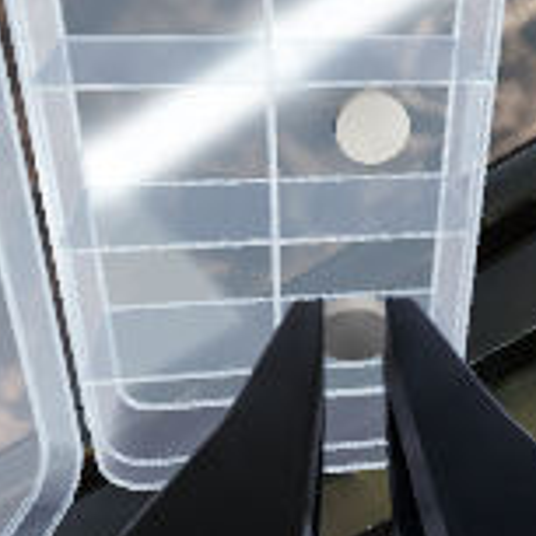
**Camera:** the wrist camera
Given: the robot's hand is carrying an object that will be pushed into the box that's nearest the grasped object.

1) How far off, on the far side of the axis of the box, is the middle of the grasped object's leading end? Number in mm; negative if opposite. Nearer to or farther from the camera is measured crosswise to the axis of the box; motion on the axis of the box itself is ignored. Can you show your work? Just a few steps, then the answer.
Leading end at (353, 316), box at (375, 302)
Gap along the axis ≈ 6.2 mm
Pushed straight in, it lands at (348, 292)
Its miss has a component of 15.8 px nearer to the camera
Scale that way ≈ 5.05 px/mm
Offset = 15.8 / 5.05 = 3.1 mm
Answer: -3.1

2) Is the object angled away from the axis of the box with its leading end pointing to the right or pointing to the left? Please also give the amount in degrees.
7° right

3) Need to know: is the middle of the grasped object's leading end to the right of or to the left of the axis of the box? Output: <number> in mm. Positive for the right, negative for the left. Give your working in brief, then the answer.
Leading end at (353, 316), box at (375, 302)
Gap along the axis ≈ 6.2 mm
Pushed straight in, it lands at (348, 292)
Its miss has a component of 24.0 px to the left
Scale that way ≈ 6.3 px/mm
Offset = 24.0 / 6.3 = 3.8 mm
Answer: -3.8
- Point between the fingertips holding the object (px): (354, 326)
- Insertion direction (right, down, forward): [-0.16, -0.50, 0.85]
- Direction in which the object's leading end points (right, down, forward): [-0.08, -0.67, 0.73]
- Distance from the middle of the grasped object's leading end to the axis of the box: 4.9 mm
